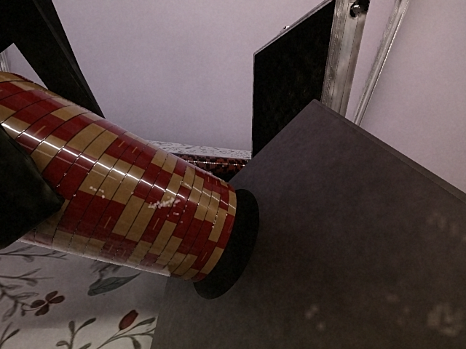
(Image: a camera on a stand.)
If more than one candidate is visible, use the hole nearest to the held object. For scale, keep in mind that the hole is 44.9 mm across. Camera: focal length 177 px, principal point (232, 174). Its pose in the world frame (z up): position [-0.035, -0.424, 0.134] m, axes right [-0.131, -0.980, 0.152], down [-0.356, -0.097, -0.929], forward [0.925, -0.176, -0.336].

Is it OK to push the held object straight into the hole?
Not yet. Tilt the held object's rear end 3 deg up in the image and 2 deg towards the camera, pivoting on its leading end. Then guide it straight in.
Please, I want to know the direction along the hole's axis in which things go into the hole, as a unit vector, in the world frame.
[0.09, -0.87, -0.48]
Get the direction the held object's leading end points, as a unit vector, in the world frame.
[0.09, -0.90, -0.42]
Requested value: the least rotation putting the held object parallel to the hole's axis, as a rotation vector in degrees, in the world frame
[4, 0, 0]
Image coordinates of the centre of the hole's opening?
(221, 235)
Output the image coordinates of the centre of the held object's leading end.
(207, 226)
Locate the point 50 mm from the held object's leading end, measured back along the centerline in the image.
(64, 172)
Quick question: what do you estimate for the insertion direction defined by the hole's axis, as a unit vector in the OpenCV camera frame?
[0.77, 0.50, 0.40]
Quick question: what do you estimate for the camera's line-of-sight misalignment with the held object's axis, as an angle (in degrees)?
67 deg
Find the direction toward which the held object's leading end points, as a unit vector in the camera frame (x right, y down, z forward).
[0.81, 0.44, 0.39]
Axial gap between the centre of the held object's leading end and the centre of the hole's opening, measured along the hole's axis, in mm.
7.4 mm
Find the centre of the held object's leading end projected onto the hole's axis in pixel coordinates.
(206, 229)
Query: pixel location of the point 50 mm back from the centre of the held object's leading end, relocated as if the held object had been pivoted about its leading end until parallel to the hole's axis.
(68, 163)
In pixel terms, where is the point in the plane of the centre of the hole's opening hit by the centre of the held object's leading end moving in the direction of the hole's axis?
(222, 233)
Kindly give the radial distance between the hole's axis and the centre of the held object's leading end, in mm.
1.0 mm
